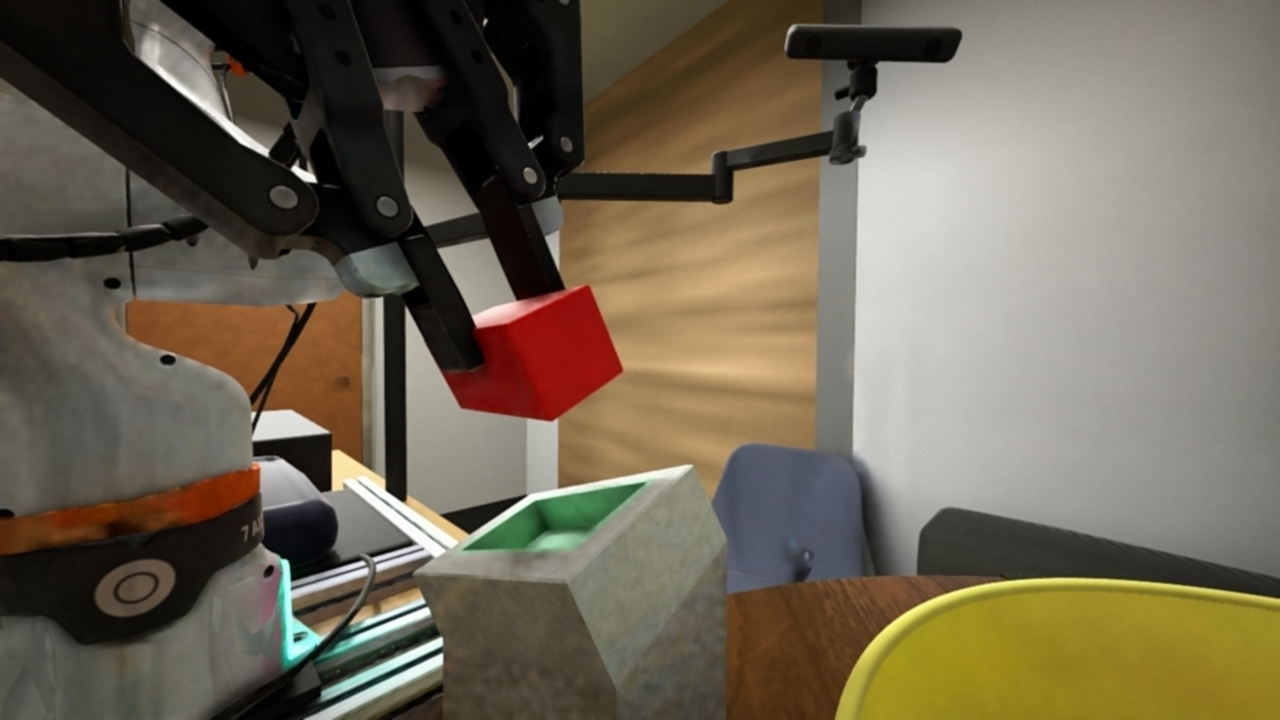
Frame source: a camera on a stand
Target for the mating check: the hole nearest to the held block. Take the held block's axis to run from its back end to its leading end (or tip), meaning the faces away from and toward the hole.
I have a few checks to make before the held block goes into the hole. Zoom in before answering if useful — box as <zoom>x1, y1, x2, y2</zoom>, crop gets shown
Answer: <zoom>320, 260, 750, 690</zoom>
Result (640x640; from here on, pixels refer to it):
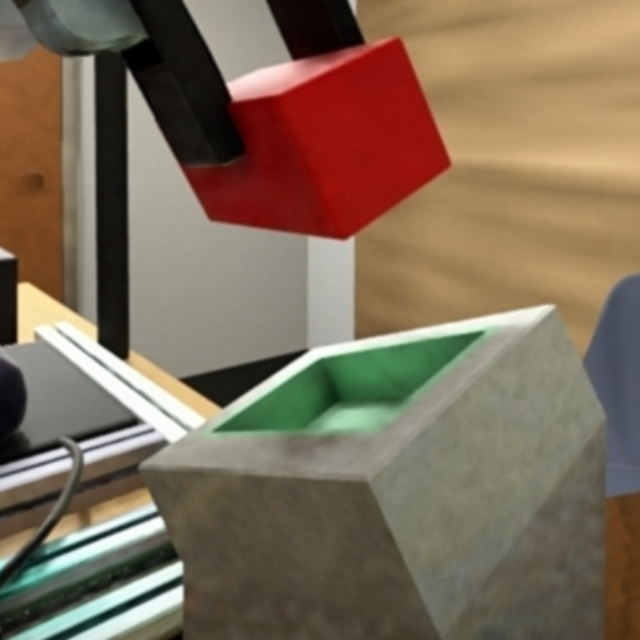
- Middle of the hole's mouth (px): (340, 384)
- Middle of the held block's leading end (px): (322, 197)
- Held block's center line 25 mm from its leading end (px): (273, 93)
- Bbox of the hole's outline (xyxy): [209, 328, 488, 432]
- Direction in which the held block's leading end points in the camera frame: [0.34, 0.89, 0.30]
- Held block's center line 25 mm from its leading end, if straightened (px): (274, 94)
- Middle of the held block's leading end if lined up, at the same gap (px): (265, 222)
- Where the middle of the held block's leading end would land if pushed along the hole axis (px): (391, 347)

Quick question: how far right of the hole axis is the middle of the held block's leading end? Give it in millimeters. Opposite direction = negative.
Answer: 12.6

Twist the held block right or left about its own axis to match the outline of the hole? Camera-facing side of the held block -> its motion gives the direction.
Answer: Right

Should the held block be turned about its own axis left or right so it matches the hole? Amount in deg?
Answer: Right, 9°

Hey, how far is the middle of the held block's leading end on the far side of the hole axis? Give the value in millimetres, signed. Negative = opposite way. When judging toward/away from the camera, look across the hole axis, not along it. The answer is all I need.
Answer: 7.3

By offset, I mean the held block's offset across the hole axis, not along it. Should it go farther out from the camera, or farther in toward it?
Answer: Farther in toward the camera, 7.3 mm.

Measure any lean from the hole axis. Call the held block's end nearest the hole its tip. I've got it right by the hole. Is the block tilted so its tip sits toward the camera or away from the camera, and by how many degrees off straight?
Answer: Tip away from the camera, 17°

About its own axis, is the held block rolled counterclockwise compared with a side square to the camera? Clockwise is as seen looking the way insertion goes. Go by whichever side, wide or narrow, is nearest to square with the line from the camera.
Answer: Yes
